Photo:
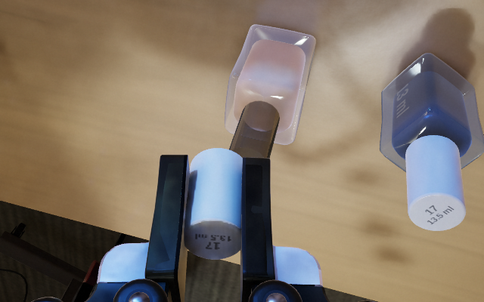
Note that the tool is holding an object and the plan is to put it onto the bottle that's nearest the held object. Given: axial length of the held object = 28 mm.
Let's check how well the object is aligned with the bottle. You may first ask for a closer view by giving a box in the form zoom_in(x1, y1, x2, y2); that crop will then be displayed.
zoom_in(130, 100, 320, 290)
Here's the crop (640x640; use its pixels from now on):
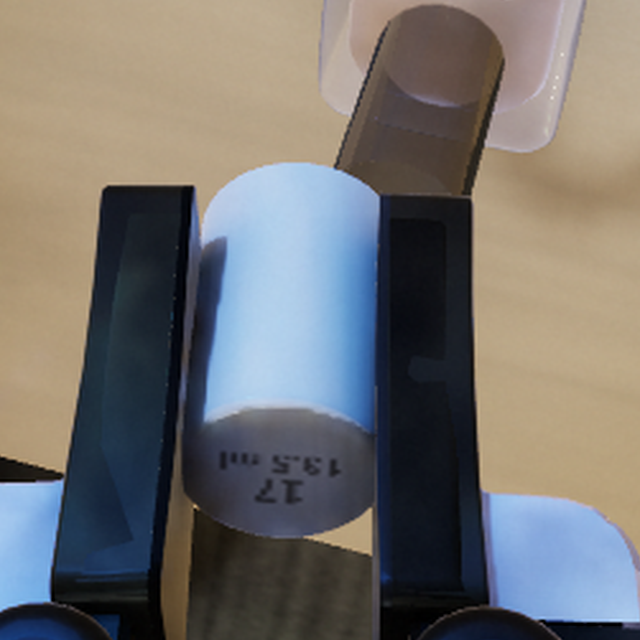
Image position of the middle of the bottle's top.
(392, 215)
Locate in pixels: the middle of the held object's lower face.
(299, 235)
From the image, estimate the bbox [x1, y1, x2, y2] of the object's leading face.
[202, 161, 396, 304]
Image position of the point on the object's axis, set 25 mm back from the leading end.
(282, 449)
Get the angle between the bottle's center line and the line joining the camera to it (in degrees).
43°
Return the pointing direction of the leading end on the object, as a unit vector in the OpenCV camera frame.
[0.02, -0.65, 0.76]
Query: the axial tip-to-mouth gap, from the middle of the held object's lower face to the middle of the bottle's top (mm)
8.1 mm
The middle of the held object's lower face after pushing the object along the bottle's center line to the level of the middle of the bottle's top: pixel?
(320, 177)
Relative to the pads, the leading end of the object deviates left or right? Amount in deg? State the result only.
Right, 1°
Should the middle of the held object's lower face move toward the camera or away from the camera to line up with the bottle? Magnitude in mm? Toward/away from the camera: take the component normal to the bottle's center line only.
Away, 1.6 mm
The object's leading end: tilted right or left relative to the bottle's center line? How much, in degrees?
Left, 10°
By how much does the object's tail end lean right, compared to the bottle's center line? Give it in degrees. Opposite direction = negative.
10
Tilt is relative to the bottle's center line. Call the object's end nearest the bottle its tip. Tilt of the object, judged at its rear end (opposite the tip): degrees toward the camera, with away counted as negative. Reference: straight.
3°
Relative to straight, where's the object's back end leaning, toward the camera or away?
It's leaning toward the camera.
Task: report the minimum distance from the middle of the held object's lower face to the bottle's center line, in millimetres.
7.6 mm
